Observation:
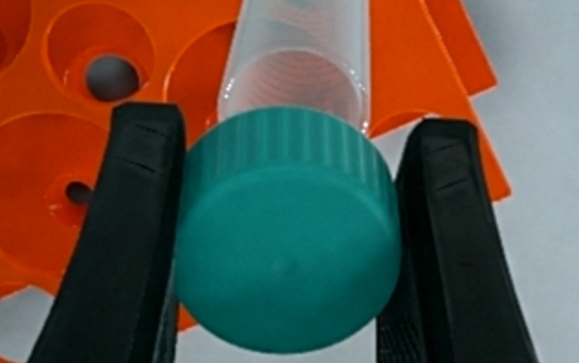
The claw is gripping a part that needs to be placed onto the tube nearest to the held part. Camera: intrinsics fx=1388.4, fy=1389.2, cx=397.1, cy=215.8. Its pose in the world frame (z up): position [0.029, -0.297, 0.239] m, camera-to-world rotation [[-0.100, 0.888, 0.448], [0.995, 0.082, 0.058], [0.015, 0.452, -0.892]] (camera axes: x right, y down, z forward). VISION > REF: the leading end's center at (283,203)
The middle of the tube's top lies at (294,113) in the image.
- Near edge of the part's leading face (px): (297,104)
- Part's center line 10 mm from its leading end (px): (285,262)
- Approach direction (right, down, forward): [-0.01, -0.45, 0.89]
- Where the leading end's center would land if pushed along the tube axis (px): (295,116)
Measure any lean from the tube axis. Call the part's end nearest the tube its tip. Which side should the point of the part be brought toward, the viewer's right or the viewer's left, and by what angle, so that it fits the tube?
The viewer's right, 5°
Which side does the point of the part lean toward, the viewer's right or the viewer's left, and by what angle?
The viewer's left, 5°
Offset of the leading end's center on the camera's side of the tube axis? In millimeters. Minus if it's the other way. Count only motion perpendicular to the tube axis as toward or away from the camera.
-0.3
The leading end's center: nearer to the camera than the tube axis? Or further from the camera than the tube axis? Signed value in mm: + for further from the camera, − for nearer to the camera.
0.3
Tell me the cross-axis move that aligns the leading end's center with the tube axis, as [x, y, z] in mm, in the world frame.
[-0.4, -0.1, 0.0]
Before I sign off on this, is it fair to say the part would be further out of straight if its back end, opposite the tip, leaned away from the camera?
Yes
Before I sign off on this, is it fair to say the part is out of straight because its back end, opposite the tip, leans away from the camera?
Yes
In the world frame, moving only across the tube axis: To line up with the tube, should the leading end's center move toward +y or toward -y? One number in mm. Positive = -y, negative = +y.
0.1
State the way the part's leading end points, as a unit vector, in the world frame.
[-0.10, -0.08, -0.99]
